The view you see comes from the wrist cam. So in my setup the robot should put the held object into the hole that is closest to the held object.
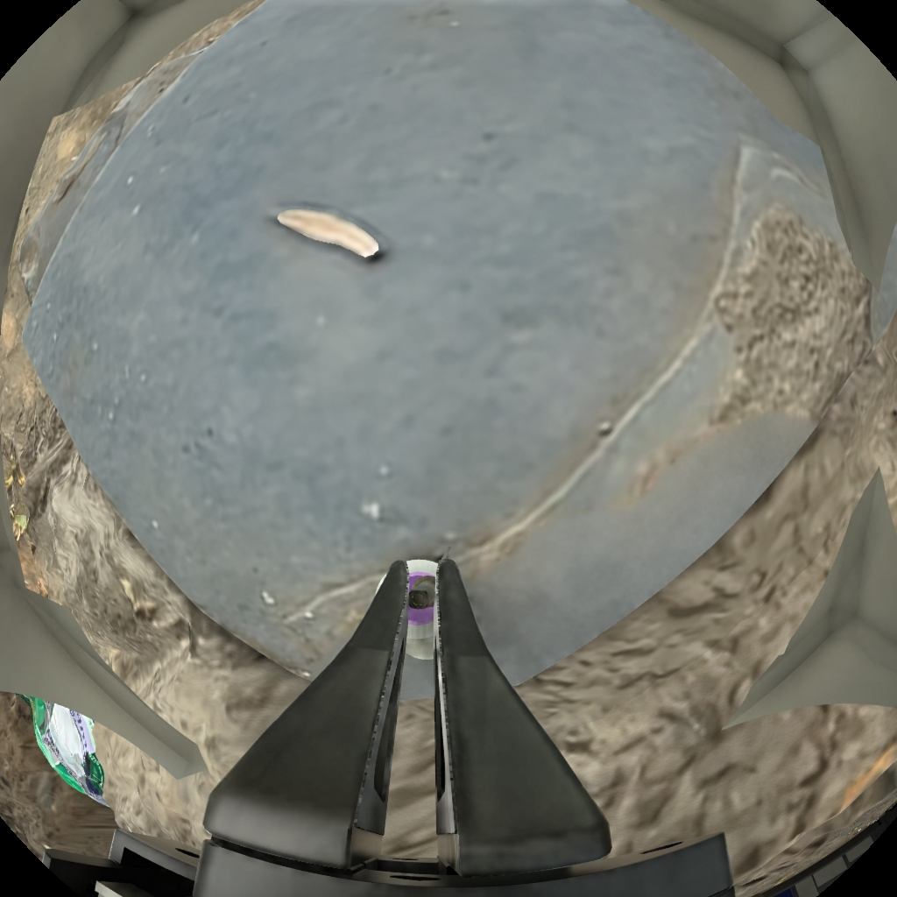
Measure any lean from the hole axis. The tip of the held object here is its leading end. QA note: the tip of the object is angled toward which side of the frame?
Right
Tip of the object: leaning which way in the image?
Right
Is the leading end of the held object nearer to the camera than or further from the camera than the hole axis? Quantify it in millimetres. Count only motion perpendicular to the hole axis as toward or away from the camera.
further, 0.5 mm
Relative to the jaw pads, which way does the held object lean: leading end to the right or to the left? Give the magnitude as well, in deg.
right, 6.4 deg
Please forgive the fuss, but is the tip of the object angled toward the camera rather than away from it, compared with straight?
No
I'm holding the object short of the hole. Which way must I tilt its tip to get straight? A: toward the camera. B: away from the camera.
A
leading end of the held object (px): [428, 590]
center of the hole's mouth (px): [417, 597]
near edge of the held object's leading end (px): [434, 605]
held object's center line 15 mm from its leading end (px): [421, 596]
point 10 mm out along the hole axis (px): [413, 587]
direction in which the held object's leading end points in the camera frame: [0.07, 0.24, 0.97]
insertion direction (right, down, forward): [0.04, 0.64, 0.76]
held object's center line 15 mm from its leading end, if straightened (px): [424, 573]
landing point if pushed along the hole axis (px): [429, 593]
